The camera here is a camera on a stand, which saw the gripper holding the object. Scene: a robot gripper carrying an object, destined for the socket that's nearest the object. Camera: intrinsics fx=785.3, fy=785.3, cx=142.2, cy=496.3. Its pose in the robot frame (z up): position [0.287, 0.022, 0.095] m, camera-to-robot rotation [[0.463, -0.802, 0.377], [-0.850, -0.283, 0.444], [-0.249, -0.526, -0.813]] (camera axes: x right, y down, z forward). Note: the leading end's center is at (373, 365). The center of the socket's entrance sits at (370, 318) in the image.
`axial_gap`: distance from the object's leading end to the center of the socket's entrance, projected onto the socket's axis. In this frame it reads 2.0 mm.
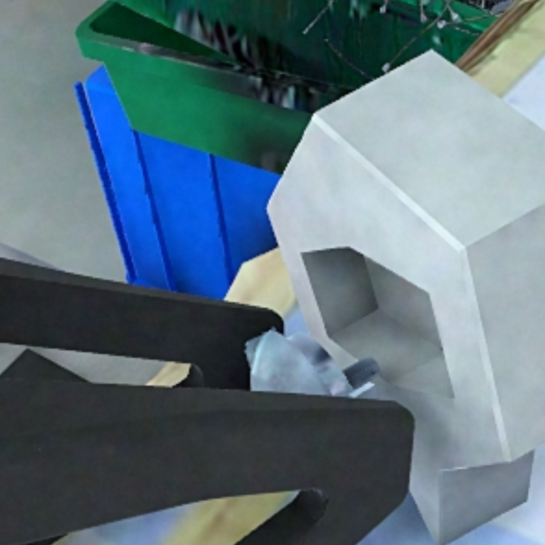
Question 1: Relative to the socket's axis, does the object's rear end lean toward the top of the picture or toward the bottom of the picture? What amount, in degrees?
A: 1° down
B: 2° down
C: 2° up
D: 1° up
B

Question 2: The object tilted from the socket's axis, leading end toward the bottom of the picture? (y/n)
No

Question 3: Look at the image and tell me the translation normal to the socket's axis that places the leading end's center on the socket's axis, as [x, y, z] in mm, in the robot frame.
[2.1, 3.0, 5.5]

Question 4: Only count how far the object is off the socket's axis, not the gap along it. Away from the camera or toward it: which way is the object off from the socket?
away

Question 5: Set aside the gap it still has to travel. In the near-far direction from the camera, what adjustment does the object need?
Move it nearer the camera.

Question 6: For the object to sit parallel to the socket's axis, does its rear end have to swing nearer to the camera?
Yes

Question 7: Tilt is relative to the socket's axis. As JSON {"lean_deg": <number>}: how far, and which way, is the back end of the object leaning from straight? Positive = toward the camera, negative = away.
{"lean_deg": -2}

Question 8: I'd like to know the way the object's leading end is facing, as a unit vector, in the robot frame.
[0.82, -0.58, 0.05]

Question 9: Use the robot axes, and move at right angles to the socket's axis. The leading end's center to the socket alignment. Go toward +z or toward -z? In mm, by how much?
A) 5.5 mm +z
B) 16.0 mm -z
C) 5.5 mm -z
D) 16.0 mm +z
A

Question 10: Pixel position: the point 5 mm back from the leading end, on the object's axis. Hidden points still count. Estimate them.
(345, 383)

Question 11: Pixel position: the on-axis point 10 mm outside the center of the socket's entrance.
(310, 352)

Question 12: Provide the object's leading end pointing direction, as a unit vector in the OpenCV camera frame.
[0.85, -0.52, 0.01]

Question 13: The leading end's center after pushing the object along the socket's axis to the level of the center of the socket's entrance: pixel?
(385, 359)
